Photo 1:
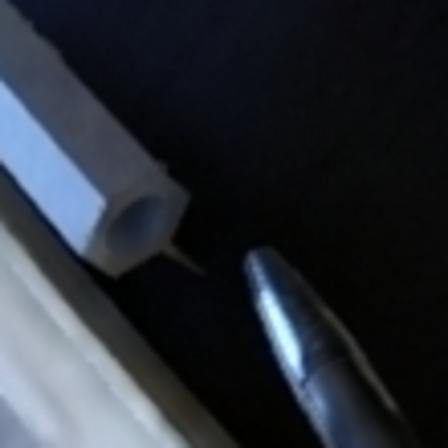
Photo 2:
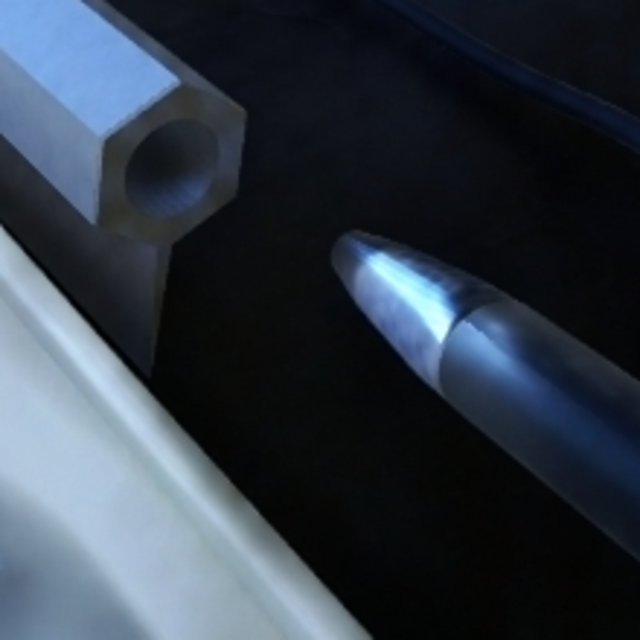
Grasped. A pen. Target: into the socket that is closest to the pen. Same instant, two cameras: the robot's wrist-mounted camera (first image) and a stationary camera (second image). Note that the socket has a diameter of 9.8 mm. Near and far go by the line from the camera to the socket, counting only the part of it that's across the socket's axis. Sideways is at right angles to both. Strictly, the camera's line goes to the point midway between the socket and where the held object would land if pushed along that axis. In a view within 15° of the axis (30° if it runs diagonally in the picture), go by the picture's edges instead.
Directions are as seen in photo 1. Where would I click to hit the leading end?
[259, 259]
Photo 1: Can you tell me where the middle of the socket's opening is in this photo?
[137, 225]
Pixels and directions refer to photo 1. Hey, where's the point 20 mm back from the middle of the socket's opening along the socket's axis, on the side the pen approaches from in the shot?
[226, 325]
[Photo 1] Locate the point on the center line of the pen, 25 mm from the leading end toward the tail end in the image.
[348, 404]
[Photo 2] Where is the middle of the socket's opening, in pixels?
[172, 169]
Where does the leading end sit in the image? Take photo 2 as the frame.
[351, 253]
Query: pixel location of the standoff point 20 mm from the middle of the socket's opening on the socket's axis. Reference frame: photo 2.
[300, 280]
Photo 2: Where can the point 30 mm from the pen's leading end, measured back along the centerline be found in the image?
[556, 406]
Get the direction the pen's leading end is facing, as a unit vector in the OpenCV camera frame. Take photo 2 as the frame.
[-0.39, -0.30, 0.87]
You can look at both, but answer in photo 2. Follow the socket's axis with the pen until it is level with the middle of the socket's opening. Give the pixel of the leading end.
[249, 168]
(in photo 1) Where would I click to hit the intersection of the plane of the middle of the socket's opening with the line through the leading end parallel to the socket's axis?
[187, 183]
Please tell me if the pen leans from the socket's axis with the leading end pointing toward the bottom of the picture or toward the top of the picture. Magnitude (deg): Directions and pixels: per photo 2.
down, 1°
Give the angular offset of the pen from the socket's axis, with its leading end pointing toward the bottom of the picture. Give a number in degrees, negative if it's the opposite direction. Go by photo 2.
1
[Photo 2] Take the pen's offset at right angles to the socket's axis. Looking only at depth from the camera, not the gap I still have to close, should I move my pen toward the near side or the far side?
Toward the near side.
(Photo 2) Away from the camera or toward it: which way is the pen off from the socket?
away
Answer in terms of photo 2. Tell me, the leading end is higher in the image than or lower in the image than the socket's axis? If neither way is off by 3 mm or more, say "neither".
higher
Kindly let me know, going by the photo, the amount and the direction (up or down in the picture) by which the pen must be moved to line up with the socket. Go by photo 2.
Down, 4 mm
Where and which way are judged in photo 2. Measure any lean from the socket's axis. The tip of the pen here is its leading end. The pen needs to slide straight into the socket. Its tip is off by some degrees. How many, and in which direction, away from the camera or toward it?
13 degrees, away from the camera.
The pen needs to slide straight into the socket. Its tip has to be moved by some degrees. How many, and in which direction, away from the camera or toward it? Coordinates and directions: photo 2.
13 degrees, toward the camera.
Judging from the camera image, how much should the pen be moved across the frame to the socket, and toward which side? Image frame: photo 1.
8 mm toward the left
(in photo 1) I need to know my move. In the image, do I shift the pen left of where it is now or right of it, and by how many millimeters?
Left of it, 8 mm
